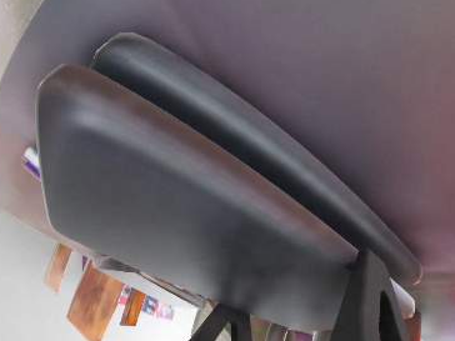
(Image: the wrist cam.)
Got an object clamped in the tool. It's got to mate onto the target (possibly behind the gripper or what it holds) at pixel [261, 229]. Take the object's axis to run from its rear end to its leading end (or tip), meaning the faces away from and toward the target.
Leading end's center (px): (238, 252)
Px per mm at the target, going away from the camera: 1.1
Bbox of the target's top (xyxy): [70, 38, 426, 294]
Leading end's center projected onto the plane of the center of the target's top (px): (245, 225)
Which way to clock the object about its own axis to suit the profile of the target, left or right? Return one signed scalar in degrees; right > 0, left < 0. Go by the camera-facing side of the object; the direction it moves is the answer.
0
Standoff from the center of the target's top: 12.6 mm
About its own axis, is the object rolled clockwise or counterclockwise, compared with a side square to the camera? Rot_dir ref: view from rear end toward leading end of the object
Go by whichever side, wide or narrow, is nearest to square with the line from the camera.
Clockwise
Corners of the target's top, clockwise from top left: (96, 38), (426, 285), (316, 294), (70, 176)
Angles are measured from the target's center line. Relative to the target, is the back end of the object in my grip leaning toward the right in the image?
Yes
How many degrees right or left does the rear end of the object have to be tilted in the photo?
2° left.
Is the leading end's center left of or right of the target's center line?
Left
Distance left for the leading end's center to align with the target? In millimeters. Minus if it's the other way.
-6.8
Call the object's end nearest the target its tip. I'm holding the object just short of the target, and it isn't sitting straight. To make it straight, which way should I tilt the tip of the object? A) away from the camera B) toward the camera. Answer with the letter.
B
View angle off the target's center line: 64°
